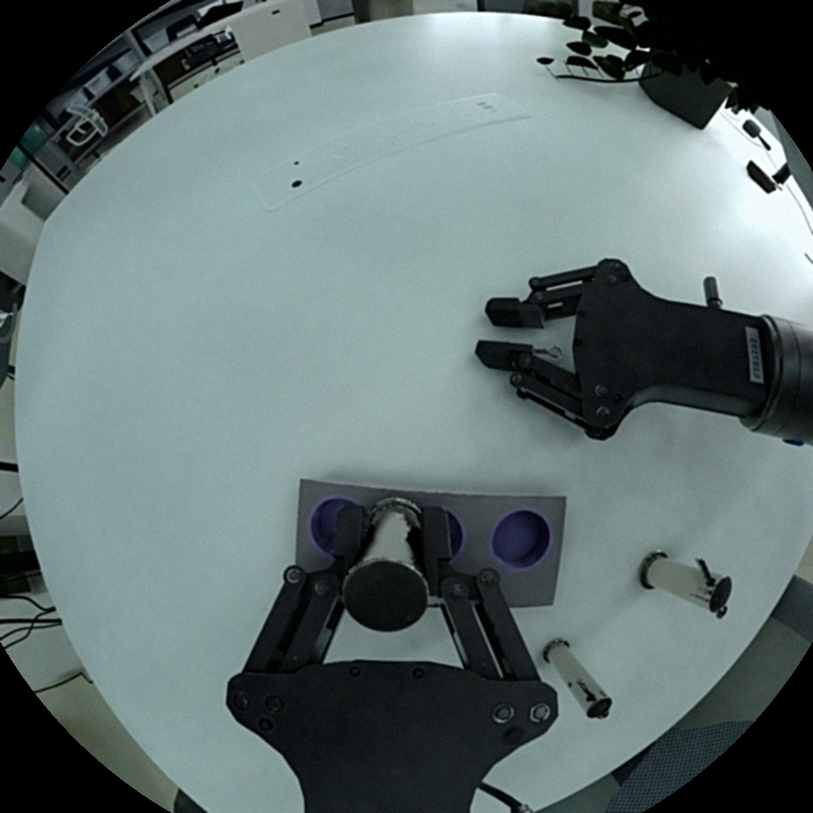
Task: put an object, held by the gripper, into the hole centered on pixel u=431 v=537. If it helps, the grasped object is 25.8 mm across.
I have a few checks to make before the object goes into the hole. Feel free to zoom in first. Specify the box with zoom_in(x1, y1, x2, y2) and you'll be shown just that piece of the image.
zoom_in(300, 410, 520, 630)
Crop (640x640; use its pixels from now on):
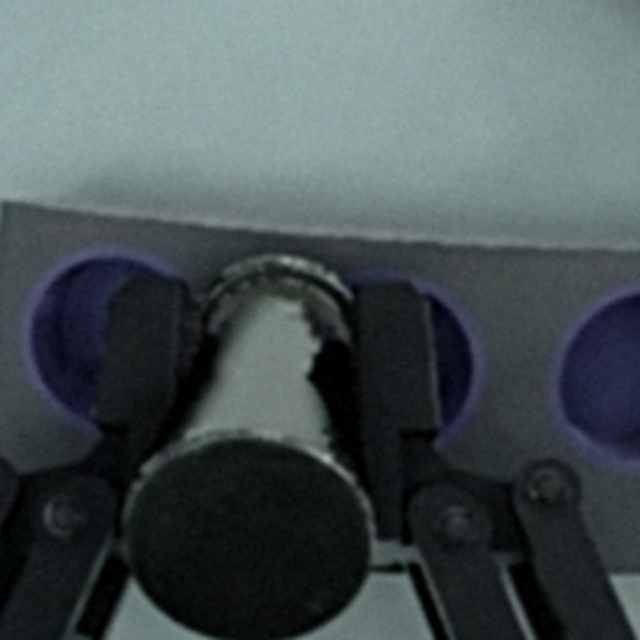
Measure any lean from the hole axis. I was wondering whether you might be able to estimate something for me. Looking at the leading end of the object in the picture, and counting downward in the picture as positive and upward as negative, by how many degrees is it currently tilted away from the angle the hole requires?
-4°
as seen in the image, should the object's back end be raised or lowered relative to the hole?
it should be raised.
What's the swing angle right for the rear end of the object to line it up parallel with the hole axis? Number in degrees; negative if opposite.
-3
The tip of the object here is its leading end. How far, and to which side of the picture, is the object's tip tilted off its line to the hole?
3° to the left
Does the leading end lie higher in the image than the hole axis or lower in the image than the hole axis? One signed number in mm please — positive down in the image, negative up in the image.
-5.5
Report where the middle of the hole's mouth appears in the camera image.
(382,370)
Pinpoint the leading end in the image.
(279,342)
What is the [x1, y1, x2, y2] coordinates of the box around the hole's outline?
[291, 282, 472, 455]
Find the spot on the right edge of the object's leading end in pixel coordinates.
(370,341)
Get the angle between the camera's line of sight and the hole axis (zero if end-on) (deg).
12 degrees
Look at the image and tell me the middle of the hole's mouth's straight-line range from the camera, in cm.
14.3 cm
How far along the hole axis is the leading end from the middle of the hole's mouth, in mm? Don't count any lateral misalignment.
Hard to tell when looking along the axis: roughly 1 to 17 mm. A look from the side would help.
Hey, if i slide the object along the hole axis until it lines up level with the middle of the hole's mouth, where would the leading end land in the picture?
(282,334)
